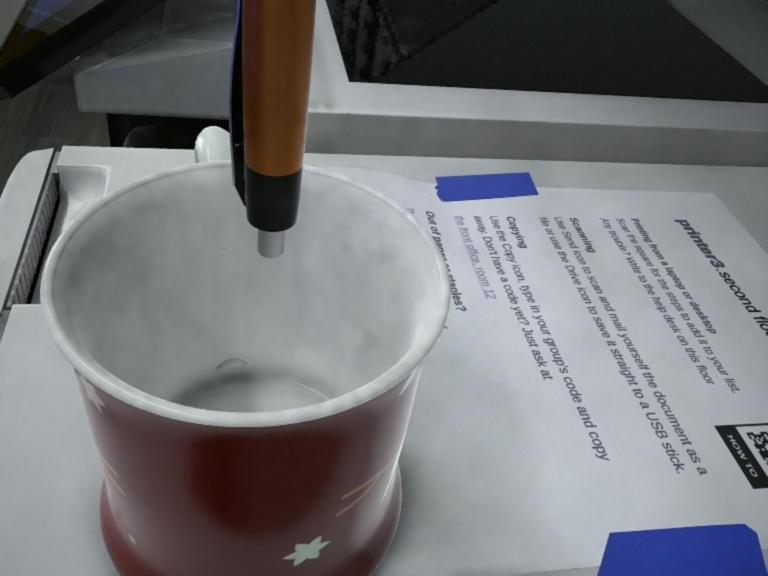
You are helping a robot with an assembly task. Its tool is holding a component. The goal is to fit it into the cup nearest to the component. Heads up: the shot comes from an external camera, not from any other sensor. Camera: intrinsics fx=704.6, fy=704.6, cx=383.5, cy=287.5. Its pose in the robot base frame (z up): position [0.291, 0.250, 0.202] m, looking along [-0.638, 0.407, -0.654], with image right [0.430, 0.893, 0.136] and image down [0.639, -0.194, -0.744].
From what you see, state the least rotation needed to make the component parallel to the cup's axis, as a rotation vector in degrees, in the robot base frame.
[0, 0, 0]
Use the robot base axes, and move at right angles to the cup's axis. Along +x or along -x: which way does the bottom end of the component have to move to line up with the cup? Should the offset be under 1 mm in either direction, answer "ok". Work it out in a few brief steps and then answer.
Move right ≈ -3.8 mm, along [0.33, 0.94, 0.00]
Move farther from the camera ≈ 4.0 mm, along [-0.94, 0.33, 0.00]
x: -3.8 × 0.33 + 4.0 × -0.94 = -5.0 mm
Final answer: -x
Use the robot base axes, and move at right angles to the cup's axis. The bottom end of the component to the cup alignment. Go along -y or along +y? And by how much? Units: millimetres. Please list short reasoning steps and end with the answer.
Move right ≈ -3.8 mm, along [0.33, 0.94, 0.00]
Move farther from the camera ≈ 4.0 mm, along [-0.94, 0.33, 0.00]
y: -3.8 × 0.94 + 4.0 × 0.33 = -2.3 mm
Final answer: -y, 2.3 mm
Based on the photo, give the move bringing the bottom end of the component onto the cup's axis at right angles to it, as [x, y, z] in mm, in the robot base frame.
[-5.0, -2.3, 0.0]
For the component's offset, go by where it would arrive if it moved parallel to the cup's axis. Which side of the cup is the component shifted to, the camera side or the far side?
The camera side, 4.0 mm.
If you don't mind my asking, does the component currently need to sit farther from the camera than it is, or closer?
farther
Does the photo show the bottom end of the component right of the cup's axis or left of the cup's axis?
right
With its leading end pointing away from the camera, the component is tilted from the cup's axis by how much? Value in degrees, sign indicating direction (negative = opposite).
0
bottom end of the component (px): (270, 251)
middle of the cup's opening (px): (253, 264)
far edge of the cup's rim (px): (257, 164)
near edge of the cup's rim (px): (247, 412)
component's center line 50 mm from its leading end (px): (278, 33)
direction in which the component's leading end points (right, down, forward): [-0.13, 0.74, 0.66]
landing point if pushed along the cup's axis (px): (269, 276)
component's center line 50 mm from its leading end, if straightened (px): (279, 32)
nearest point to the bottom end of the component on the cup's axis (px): (253, 239)
